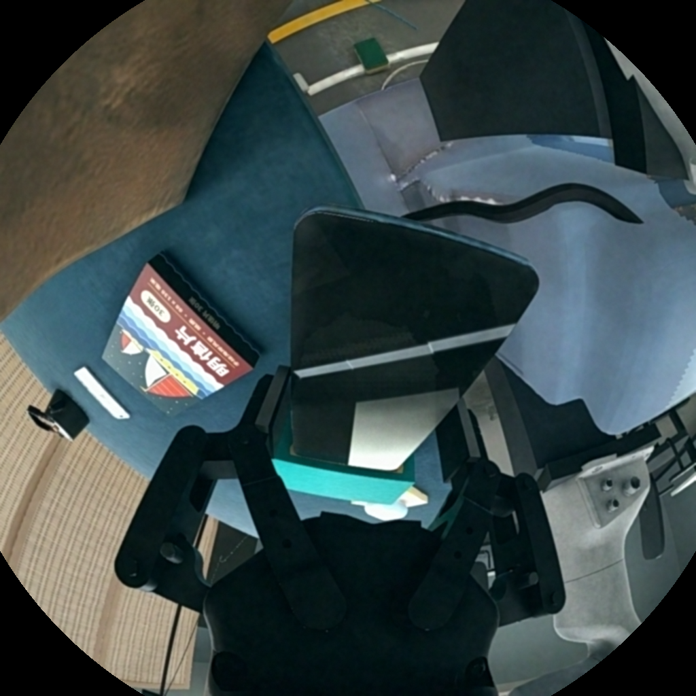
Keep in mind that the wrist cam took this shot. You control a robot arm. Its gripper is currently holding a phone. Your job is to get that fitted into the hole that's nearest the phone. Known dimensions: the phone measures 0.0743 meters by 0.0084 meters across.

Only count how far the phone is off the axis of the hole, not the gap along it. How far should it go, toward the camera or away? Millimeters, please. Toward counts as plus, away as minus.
-3 mm
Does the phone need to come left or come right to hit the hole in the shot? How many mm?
Right, 2 mm
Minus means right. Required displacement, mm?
-2 mm
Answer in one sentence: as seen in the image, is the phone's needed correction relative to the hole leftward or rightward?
Its needed correction is rightward.
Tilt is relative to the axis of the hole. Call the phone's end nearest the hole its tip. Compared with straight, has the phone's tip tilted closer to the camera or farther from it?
Farther from the camera.
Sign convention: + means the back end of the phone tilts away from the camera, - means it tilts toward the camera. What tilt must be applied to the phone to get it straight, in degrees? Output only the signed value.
+7
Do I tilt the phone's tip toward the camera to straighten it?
Yes.
